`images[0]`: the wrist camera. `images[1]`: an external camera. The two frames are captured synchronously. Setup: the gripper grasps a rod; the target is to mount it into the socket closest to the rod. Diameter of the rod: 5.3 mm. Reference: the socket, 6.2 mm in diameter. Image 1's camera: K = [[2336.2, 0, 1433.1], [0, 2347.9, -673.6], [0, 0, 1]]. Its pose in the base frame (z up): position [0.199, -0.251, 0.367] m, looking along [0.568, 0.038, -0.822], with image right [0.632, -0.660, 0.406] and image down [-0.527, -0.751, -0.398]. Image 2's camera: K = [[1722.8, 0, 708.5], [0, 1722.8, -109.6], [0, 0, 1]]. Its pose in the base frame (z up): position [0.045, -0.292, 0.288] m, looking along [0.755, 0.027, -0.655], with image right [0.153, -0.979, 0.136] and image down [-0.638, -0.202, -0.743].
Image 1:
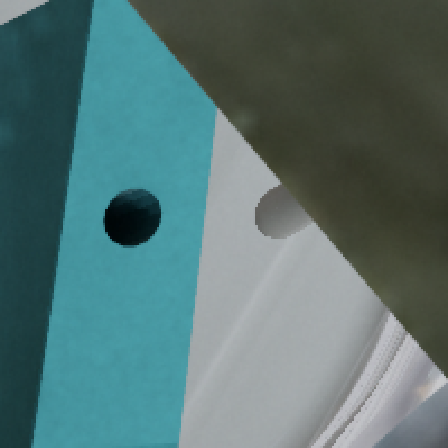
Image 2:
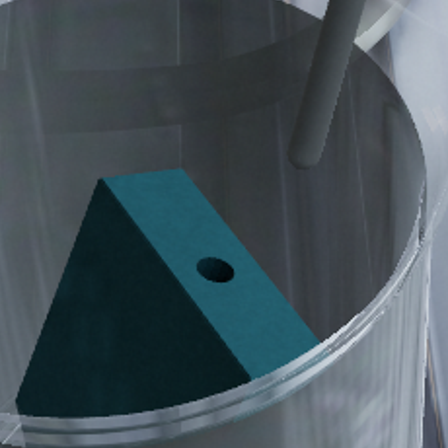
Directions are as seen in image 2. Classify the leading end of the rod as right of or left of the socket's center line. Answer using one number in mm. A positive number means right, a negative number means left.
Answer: 6.1
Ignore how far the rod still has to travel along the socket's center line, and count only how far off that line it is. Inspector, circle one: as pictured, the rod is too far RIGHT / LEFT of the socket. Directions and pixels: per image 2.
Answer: Right
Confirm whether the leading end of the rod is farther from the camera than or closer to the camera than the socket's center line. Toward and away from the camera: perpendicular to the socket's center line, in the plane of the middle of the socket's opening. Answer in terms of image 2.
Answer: farther
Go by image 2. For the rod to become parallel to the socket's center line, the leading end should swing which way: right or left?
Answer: left
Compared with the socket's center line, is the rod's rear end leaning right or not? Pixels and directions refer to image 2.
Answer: no
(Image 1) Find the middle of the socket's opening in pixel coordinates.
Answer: (132, 217)
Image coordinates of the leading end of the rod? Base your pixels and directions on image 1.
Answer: (271, 218)
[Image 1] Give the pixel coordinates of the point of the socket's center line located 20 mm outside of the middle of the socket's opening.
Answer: (217, 186)
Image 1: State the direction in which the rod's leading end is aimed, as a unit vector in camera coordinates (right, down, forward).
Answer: [-0.70, 0.47, 0.54]
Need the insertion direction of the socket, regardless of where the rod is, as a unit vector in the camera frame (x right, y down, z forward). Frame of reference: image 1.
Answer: [-0.76, 0.37, 0.54]
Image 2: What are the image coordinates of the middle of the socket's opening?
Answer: (215, 269)
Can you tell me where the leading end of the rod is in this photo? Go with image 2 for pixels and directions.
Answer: (300, 166)
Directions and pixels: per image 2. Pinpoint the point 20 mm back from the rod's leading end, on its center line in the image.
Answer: (331, 57)
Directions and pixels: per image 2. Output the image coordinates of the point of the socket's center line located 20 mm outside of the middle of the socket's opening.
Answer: (256, 170)
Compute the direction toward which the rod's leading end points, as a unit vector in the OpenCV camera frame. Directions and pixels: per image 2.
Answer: [-0.31, 0.90, 0.32]
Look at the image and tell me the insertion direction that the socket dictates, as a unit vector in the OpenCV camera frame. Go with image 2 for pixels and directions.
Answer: [-0.41, 0.85, 0.32]
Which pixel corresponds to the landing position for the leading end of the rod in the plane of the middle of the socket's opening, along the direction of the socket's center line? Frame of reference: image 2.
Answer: (252, 280)
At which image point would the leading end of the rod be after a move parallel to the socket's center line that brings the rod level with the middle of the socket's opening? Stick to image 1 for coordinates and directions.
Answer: (173, 252)
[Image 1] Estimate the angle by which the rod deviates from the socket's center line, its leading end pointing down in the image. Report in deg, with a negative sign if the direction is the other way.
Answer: 6
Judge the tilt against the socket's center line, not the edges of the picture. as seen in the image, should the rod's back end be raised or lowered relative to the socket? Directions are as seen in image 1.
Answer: it should be lowered.
